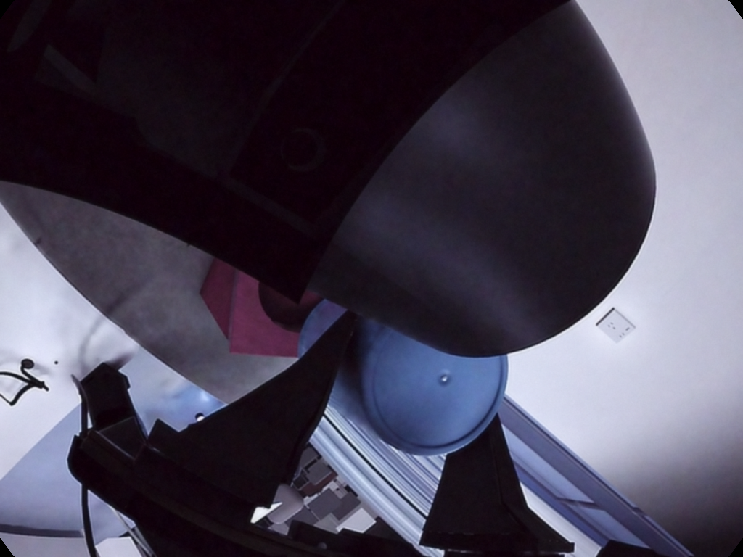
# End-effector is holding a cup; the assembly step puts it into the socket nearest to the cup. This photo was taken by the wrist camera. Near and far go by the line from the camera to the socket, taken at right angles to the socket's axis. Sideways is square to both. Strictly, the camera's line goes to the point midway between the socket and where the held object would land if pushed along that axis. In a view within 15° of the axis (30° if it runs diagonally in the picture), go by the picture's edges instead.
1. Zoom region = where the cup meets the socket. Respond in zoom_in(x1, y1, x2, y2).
zoom_in(150, 110, 590, 550)
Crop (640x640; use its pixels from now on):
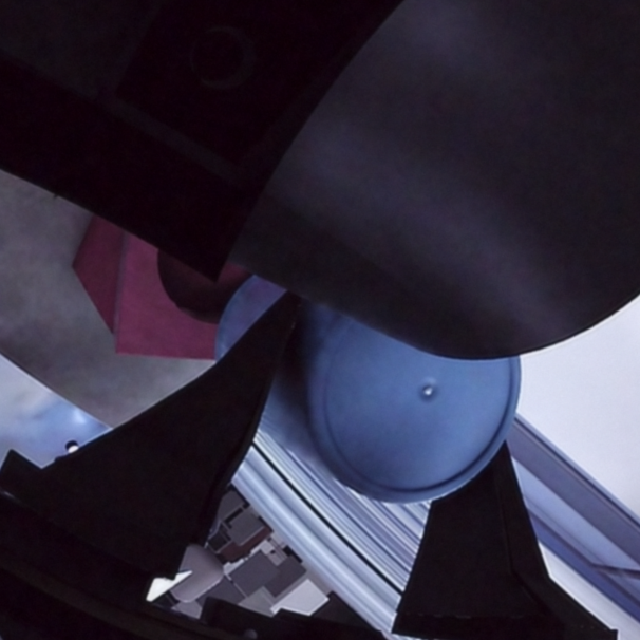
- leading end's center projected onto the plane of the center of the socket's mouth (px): (236, 305)
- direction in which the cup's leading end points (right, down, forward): [-0.27, 0.14, 0.95]
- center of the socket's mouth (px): (223, 258)
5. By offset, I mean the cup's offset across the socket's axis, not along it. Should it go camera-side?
Yes.
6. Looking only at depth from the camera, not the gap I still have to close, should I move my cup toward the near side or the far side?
Toward the near side.
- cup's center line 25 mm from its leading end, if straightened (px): (337, 367)
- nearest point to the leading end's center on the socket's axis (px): (293, 282)
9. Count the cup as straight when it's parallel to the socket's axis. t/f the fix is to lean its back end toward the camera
false
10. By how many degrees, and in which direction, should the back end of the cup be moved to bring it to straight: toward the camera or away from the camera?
16°, away from the camera
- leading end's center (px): (309, 350)
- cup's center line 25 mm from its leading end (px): (325, 356)
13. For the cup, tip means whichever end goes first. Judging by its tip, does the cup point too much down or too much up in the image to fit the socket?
down
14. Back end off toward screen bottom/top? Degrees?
Toward screen top, 5°
